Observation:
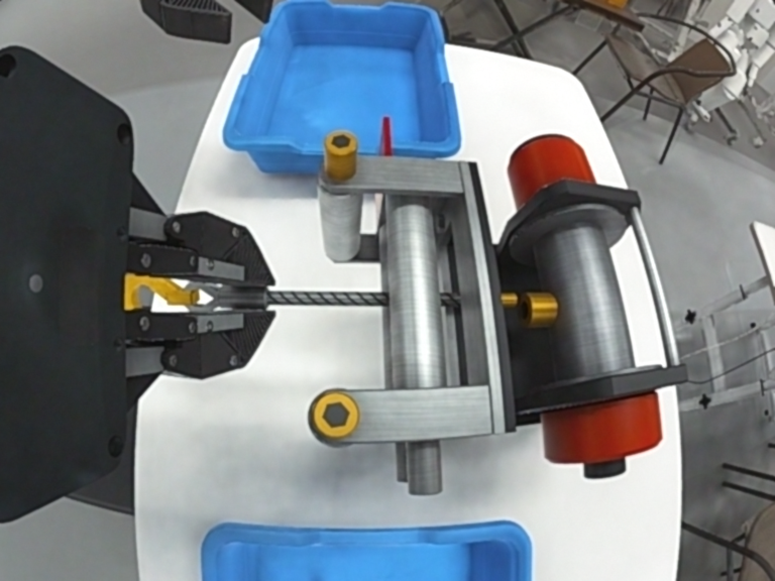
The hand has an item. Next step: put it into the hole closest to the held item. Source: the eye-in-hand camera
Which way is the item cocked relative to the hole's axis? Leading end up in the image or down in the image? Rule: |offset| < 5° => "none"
none
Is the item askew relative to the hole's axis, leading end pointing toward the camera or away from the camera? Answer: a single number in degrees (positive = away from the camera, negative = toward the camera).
0
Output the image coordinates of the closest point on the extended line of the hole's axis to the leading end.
[518, 310]
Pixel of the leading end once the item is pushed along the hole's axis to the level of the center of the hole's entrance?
[521, 300]
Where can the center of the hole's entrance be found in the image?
[524, 310]
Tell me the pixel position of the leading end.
[515, 300]
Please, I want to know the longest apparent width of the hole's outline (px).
16 px
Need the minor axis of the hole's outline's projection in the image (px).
7 px
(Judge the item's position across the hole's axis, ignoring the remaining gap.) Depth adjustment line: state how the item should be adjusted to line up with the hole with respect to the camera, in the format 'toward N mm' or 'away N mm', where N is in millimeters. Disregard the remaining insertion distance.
toward 4.3 mm
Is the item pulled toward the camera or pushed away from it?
pushed
